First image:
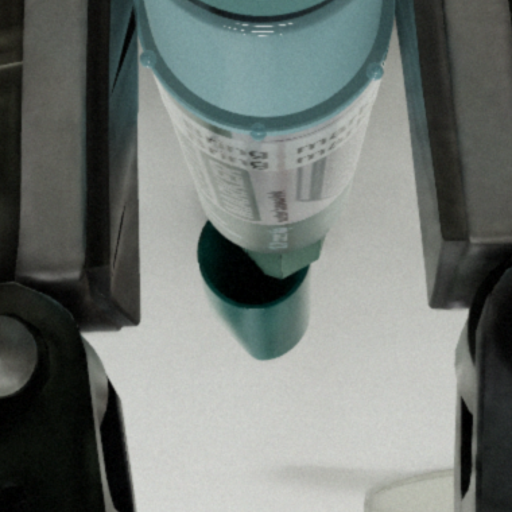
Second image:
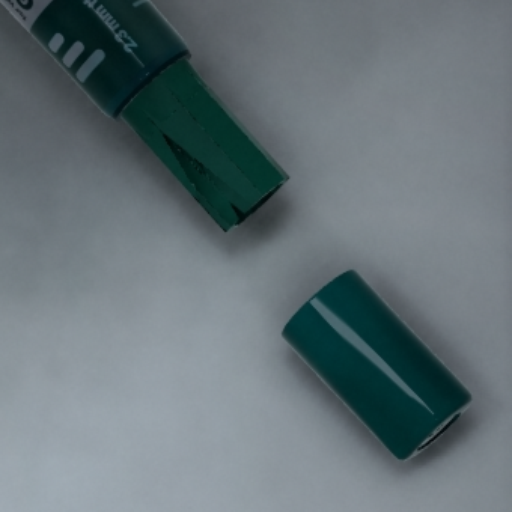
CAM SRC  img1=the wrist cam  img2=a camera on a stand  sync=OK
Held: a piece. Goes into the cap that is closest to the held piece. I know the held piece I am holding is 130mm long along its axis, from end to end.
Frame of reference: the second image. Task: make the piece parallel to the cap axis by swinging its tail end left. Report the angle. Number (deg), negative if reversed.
1

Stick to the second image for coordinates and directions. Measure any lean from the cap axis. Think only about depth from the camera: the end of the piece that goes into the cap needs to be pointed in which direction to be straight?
Toward the camera

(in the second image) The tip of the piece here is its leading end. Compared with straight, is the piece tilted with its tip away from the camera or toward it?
It's tilted with its tip away from the camera.

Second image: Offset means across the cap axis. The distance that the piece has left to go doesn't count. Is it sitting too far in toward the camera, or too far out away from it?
Too far in toward the camera

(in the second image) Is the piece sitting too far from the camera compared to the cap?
No
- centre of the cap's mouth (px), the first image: (254, 251)
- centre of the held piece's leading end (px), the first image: (276, 223)
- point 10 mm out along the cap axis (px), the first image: (252, 229)
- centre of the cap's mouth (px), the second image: (318, 302)
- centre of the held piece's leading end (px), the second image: (257, 205)
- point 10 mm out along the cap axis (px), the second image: (281, 262)
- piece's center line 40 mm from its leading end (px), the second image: (112, 41)
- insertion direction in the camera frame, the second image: [0.65, 0.72, -0.25]
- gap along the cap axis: 20 mm
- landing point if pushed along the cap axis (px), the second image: (333, 285)
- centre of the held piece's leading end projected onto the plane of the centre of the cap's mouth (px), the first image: (278, 269)

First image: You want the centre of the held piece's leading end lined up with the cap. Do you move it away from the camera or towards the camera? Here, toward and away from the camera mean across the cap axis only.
away

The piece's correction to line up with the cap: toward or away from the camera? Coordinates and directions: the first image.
Away
